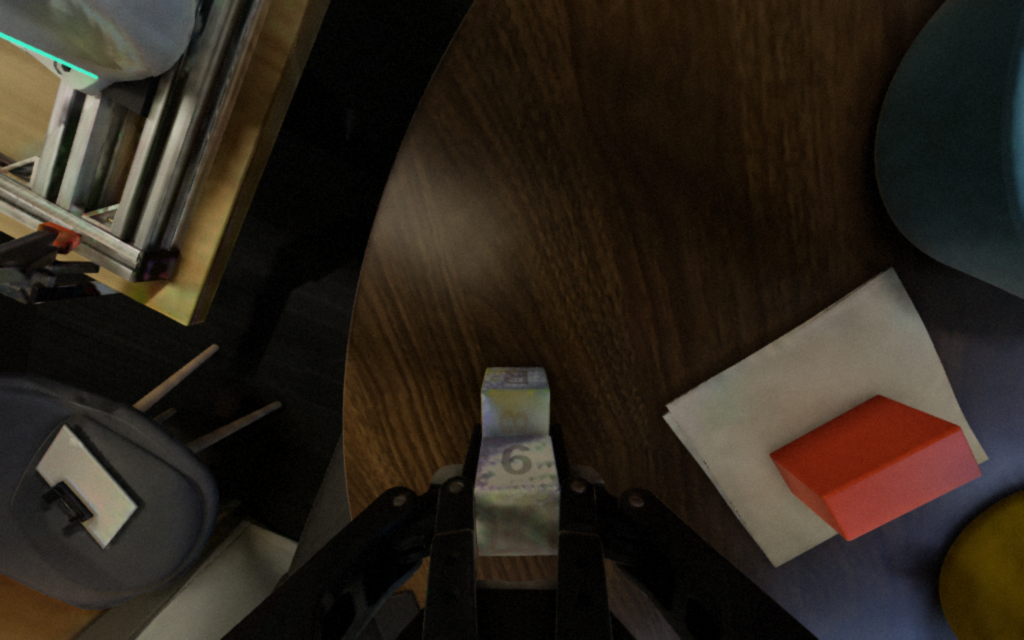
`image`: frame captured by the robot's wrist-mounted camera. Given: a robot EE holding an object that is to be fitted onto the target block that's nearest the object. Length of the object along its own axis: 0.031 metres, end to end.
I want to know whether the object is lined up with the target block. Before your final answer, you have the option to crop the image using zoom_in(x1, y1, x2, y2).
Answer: zoom_in(380, 300, 650, 570)
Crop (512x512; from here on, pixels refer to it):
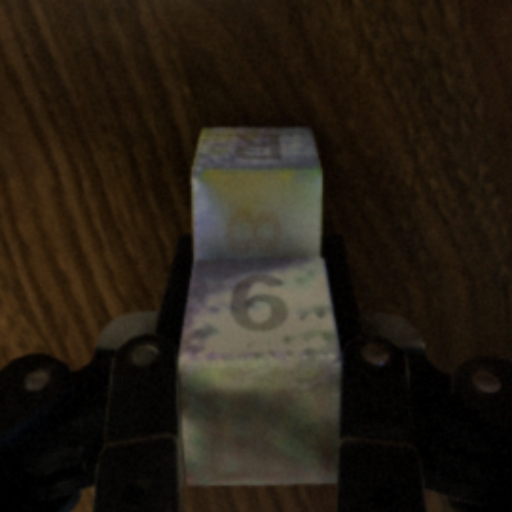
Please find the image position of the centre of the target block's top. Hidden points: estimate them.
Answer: (257, 231)
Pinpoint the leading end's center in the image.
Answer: (259, 311)
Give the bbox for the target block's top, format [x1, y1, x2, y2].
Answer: [190, 170, 323, 290]
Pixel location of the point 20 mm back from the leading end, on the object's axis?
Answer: (260, 380)
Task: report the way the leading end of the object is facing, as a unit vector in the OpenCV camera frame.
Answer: [0.01, -0.27, 0.96]
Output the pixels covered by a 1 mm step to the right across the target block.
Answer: 4.4
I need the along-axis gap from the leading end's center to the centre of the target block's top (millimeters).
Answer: 1.5 mm
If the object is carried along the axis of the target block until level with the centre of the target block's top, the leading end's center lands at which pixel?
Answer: (259, 307)
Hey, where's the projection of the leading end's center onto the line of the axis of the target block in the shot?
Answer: (257, 235)
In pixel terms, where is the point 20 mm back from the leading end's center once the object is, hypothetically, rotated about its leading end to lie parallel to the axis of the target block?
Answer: (260, 375)
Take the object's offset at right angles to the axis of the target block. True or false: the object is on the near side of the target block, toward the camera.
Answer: False
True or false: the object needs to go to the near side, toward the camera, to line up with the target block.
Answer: True
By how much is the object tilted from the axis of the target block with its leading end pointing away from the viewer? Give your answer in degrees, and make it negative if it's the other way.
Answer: -4
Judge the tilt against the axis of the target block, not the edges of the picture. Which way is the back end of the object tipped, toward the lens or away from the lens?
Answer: Away from the lens
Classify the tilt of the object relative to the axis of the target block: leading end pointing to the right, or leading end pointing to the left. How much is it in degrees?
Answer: 0°
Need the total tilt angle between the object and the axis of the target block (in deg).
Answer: 4°
